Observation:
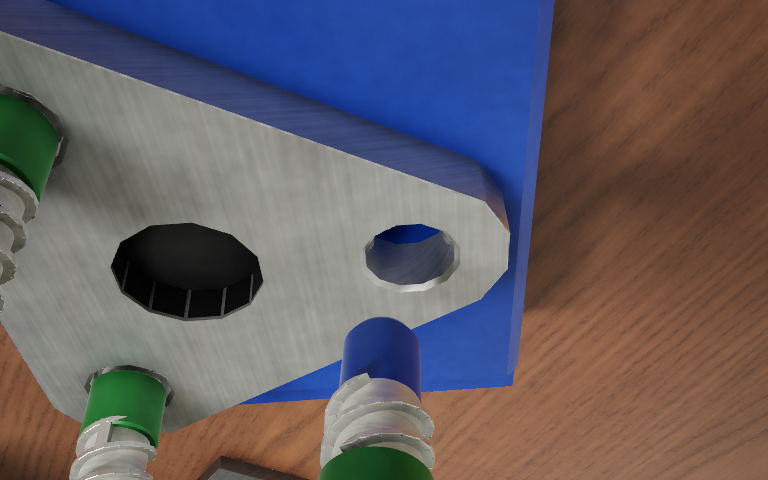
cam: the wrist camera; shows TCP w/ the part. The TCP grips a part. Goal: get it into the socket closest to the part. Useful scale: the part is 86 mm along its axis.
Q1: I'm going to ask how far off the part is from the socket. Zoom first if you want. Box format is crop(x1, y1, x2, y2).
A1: crop(220, 90, 610, 480)
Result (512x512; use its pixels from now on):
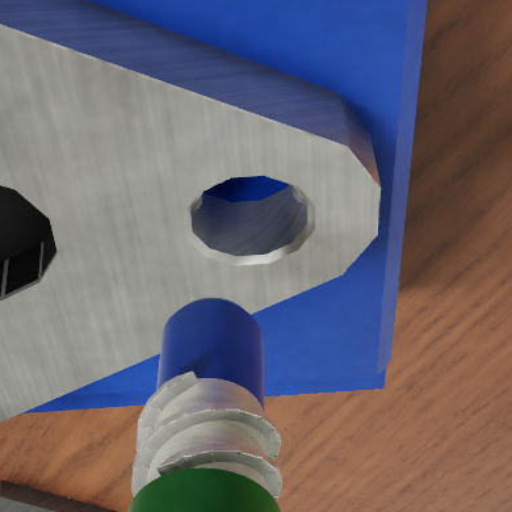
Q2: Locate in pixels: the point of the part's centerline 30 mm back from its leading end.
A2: (207, 469)
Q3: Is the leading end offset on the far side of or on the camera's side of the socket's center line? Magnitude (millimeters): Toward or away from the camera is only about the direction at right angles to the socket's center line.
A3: camera's side, 5 mm
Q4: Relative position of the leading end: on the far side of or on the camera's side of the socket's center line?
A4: camera's side
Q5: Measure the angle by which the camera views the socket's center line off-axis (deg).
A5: 47.8°
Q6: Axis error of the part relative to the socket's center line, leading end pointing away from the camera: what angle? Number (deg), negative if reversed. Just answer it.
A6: 13.9
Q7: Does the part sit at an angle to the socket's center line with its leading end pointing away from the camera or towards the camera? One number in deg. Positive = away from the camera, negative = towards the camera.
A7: 13.9
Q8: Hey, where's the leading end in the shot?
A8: (212, 328)
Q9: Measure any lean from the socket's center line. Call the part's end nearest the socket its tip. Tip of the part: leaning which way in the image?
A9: Right
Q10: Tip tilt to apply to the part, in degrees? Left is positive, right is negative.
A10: +3.1°
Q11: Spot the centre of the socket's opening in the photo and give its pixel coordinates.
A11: (250, 222)
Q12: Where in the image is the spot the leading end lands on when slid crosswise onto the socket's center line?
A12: (260, 342)
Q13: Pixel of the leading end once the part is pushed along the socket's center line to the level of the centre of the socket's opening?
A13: (206, 207)
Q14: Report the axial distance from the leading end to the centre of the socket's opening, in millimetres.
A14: 26 mm
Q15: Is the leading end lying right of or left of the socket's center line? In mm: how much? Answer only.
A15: left, 7 mm
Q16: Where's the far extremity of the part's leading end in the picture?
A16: (215, 362)
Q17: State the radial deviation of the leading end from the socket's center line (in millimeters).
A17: 9 mm
